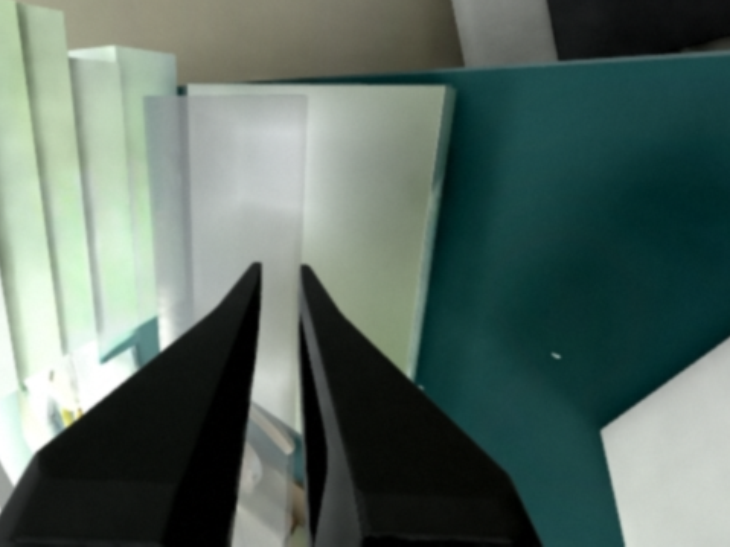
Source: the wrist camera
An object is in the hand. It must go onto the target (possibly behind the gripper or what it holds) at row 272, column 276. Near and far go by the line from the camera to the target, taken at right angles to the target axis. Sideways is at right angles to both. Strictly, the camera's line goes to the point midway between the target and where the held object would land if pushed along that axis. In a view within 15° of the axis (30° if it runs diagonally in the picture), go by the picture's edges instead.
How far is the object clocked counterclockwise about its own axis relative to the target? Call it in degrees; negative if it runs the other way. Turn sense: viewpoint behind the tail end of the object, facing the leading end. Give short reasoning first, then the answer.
Across its leading end, its midline runs from (191, 95) to (206, 482)
Matched to the target, that would run from (193, 95) to (205, 480)
So it's rolled about 1° counterclockwise
So: +1
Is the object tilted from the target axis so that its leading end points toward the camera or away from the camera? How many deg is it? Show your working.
If it were straight, the object would be seen about 58° from end-on
It's seen about 74° from end-on
Its tail end leans 74 - 58 = 16° away from the camera, so its leading end points toward the camera
So: toward, 16 degrees
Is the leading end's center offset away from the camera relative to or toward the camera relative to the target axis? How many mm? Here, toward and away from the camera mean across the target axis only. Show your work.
Leading end at (200, 317), target at (276, 272)
Gap along the axis ≈ 53.2 mm
Pushed straight on, it lands at (261, 278)
Its miss has a component of 15.5 px away from the camera
Scale that way ≈ 1.08 px/mm
Offset = 15.5 / 1.08 = 14.4 mm
So: away, 14.4 mm
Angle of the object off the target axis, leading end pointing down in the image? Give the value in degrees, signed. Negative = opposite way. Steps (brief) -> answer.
Leading end at (200, 317)
10 mm back along its center line: (181, 323)
If it were straight, that would be at (185, 326)
The difference has a component of 4.4 px up in the image
At about 1.95 px/mm, that's 4.4 / 1.95 = 2.3 mm
Its tail end leans asin(2.3 / 10) = 13° that way, so its leading end points down in the image
So: +13
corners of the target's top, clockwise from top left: (182, 82), (451, 83), (390, 503), (191, 362)
